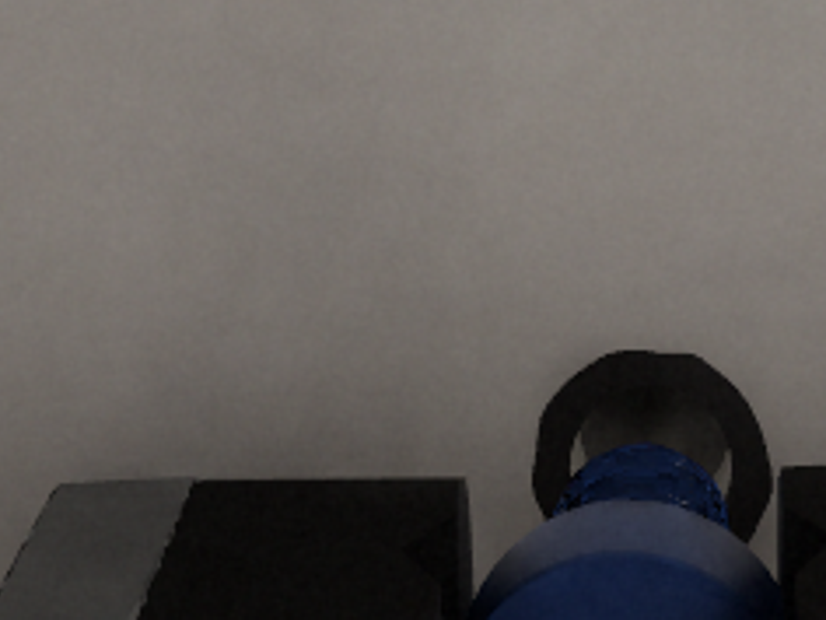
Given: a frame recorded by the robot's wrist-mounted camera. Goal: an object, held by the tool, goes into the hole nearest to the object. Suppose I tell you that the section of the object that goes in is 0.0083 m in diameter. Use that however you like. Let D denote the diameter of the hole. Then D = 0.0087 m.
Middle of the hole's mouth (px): (650, 469)
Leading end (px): (641, 533)
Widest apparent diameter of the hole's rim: 169 px
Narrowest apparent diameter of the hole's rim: 161 px
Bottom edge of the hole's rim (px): (650, 554)
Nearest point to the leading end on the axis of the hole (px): (638, 583)
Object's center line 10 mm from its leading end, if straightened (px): (634, 600)
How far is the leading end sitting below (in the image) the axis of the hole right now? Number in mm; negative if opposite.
-2
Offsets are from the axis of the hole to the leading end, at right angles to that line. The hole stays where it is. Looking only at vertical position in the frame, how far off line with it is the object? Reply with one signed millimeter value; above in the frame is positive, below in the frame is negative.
+2 mm
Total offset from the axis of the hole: 2 mm
